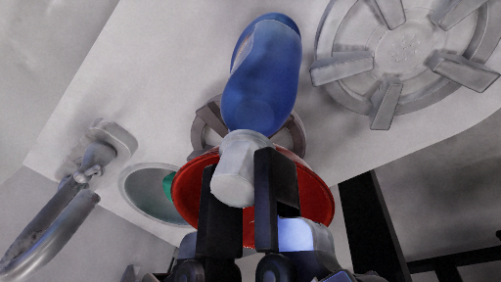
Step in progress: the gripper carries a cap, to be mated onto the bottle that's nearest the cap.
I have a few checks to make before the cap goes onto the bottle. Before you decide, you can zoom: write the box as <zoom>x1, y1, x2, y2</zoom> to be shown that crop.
<zoom>150, 40, 350, 240</zoom>
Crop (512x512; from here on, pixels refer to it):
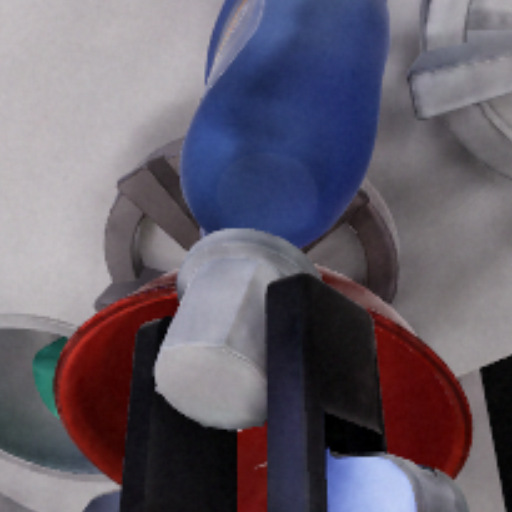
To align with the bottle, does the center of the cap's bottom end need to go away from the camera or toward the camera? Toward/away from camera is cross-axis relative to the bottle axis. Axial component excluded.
away
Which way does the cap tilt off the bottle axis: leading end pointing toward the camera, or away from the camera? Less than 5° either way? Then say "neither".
neither
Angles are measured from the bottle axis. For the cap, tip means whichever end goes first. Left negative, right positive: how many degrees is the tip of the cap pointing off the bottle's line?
7.7°
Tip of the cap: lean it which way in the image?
Left
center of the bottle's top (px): (265, 199)
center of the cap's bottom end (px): (253, 287)
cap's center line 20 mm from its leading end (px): (220, 371)
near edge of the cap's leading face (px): (264, 229)
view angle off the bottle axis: 35.9°
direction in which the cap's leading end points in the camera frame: [0.25, -0.60, 0.76]
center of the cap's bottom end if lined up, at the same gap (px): (245, 306)
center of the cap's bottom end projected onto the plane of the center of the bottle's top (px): (272, 181)
